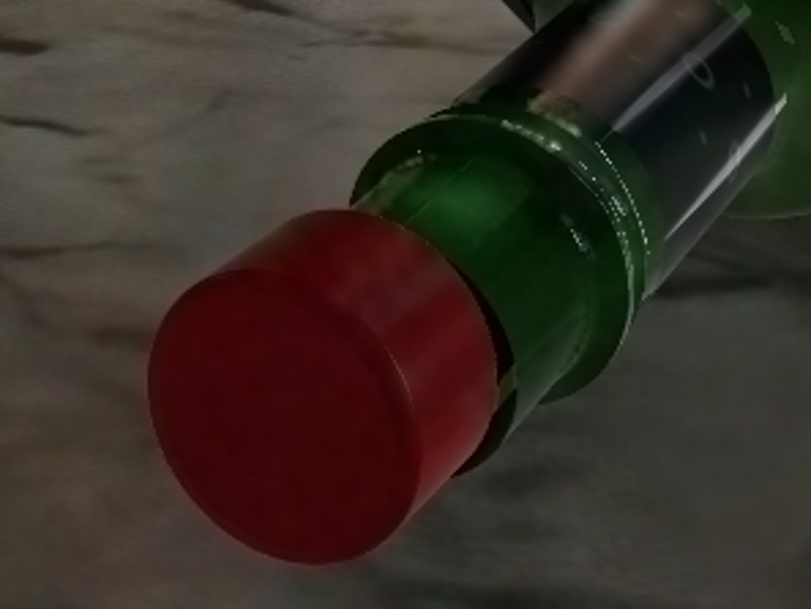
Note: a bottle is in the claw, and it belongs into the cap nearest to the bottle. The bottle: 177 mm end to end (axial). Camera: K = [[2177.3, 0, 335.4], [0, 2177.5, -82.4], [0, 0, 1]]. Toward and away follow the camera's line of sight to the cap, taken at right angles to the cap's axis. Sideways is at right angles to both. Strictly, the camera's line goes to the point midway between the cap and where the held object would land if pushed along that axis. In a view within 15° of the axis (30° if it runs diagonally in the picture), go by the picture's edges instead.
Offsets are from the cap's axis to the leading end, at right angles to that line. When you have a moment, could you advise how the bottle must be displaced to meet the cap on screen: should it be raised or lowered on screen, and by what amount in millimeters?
Raised, 1.8 mm
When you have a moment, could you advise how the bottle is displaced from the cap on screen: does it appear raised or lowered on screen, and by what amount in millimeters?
Lowered, 1.8 mm
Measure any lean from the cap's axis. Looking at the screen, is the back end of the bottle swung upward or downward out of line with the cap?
upward
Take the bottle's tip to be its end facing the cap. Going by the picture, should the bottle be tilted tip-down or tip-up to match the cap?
tip-up
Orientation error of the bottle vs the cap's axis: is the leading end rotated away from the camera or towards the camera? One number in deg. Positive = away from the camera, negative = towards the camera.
4
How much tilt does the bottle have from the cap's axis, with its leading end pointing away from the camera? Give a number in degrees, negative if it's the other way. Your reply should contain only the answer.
4
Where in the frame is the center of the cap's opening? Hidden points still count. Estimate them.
(362, 349)
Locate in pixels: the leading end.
(391, 355)
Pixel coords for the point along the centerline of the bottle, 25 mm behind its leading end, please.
(520, 227)
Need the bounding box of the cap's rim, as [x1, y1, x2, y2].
[240, 214, 492, 482]
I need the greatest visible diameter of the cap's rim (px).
289 px
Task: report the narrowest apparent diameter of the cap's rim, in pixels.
228 px
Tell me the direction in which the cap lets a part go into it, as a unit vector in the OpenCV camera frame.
[-0.48, 0.23, -0.85]
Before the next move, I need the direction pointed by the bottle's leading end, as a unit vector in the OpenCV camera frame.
[-0.49, 0.29, -0.82]
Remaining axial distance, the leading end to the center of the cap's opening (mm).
3.9 mm
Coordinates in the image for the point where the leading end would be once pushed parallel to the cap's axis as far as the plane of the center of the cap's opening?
(368, 375)
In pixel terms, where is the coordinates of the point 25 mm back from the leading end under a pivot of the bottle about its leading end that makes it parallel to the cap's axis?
(517, 245)
